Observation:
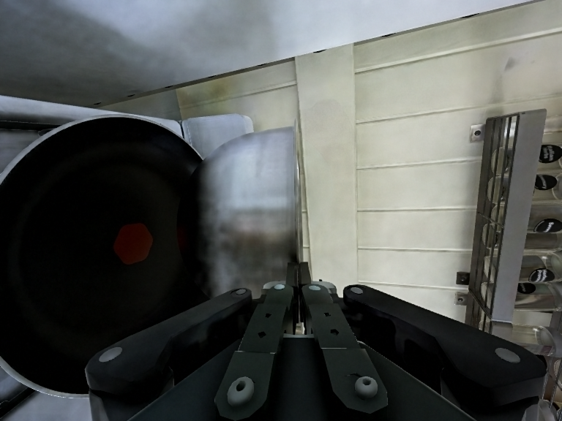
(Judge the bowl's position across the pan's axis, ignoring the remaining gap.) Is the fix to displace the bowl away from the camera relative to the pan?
No

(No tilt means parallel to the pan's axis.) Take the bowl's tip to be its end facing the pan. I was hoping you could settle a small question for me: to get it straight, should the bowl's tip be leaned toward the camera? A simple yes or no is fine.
No

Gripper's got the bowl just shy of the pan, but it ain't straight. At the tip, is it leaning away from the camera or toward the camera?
Toward

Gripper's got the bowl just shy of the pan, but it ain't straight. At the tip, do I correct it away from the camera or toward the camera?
Away

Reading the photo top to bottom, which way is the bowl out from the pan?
Toward the top
